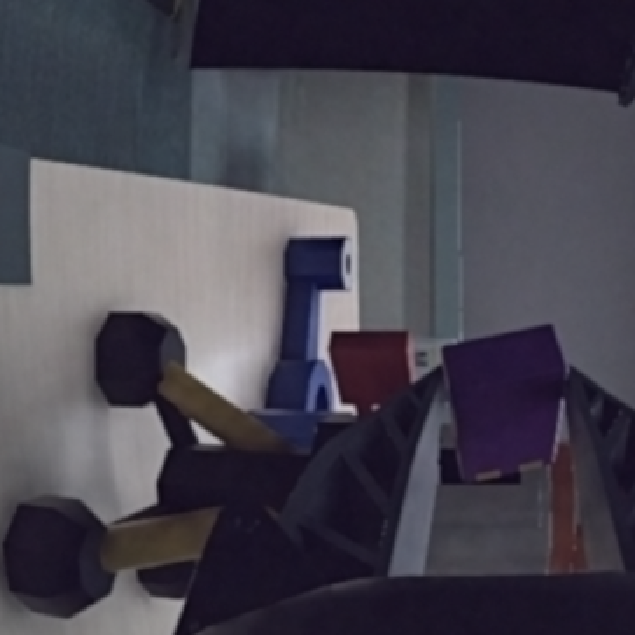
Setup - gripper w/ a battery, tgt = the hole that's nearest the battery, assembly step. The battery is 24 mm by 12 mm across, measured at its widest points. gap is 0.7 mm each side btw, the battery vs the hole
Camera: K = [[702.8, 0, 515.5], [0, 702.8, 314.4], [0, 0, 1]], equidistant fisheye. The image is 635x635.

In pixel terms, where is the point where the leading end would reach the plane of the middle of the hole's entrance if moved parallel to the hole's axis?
(503, 499)
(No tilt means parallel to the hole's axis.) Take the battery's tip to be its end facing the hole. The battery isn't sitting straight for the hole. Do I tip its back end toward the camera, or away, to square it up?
Away
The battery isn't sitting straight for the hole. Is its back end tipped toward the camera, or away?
Toward
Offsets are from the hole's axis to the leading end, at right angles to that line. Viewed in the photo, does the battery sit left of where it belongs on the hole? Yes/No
No
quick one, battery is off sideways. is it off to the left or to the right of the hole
to the right
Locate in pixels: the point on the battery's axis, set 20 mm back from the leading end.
(503, 420)
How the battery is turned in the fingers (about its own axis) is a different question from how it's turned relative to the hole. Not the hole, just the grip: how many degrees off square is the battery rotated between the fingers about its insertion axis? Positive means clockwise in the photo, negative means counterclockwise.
-14°
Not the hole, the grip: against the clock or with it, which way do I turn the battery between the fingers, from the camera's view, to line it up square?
with
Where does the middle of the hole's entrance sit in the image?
(477, 465)
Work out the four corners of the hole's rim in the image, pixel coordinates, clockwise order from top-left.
(435, 447), (520, 447), (521, 484), (433, 484)
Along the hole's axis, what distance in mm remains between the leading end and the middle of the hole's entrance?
22.1 mm
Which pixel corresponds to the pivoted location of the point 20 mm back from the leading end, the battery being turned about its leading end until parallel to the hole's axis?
(504, 405)
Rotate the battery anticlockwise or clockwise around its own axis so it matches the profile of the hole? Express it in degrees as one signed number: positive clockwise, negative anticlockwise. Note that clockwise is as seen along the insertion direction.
13
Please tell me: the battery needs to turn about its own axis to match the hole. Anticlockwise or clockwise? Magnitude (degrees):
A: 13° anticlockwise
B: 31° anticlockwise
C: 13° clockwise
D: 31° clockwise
C
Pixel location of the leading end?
(504, 454)
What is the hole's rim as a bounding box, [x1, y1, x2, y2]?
[433, 447, 521, 484]
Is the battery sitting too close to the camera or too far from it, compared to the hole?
Too close
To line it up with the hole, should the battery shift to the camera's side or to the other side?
the other side
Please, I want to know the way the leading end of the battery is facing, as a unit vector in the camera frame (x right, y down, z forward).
[-0.01, 0.57, 0.82]
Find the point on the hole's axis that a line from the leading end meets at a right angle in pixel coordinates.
(475, 419)
